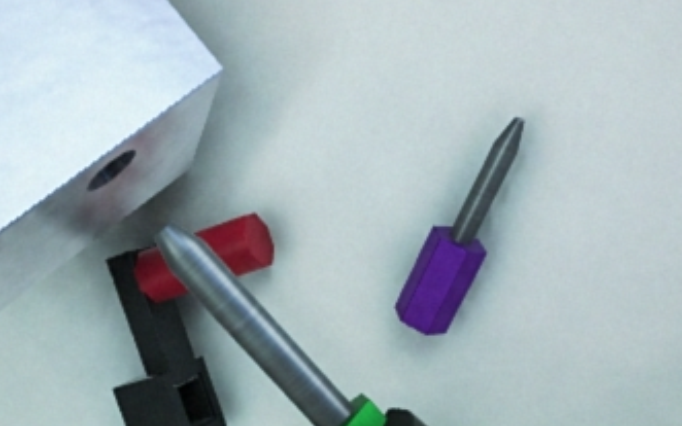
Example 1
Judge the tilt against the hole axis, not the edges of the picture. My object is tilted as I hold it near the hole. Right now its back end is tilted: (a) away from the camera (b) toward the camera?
a

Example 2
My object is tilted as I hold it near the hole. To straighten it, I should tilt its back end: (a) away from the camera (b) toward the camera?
b

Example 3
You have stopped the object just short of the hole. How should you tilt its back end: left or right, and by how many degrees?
Left, 2.5°
